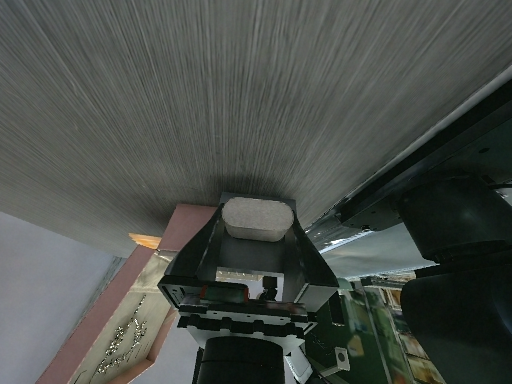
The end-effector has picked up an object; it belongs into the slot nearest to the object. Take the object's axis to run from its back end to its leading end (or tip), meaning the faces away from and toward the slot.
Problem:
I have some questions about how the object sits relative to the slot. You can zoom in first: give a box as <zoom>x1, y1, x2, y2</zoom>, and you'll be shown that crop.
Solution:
<zoom>210, 150, 330, 270</zoom>
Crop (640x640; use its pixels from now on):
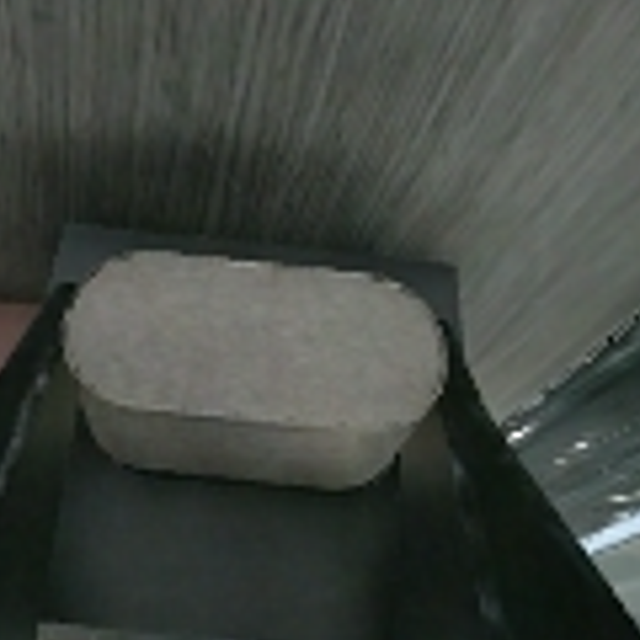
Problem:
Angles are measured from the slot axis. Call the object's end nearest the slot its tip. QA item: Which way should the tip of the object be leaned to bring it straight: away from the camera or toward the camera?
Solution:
The tip should be leaned 4° toward the camera.
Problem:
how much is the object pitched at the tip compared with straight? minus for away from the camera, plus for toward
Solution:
-4°
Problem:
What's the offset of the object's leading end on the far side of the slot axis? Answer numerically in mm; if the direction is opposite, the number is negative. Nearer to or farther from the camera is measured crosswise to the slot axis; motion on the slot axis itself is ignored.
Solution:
-2.0
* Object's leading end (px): (243, 410)
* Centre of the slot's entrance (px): (246, 415)
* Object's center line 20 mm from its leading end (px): (248, 379)
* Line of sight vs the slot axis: 23 degrees
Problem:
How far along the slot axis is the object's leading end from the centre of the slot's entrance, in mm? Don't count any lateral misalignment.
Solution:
Can't tell exactly from this far: about 0 to 16 mm. A closer look would settle it.
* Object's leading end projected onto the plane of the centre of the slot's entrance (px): (241, 423)
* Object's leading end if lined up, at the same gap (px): (248, 402)
